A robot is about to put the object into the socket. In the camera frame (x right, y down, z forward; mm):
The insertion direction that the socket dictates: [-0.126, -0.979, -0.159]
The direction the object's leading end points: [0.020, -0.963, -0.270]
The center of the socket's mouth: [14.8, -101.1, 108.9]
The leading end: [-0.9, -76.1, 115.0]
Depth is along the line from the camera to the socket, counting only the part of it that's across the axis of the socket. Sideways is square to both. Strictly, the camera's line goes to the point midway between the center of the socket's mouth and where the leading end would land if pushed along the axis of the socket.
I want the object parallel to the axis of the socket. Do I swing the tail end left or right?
right
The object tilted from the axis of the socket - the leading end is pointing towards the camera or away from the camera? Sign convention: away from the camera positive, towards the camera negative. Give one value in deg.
-5
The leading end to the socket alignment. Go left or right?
right
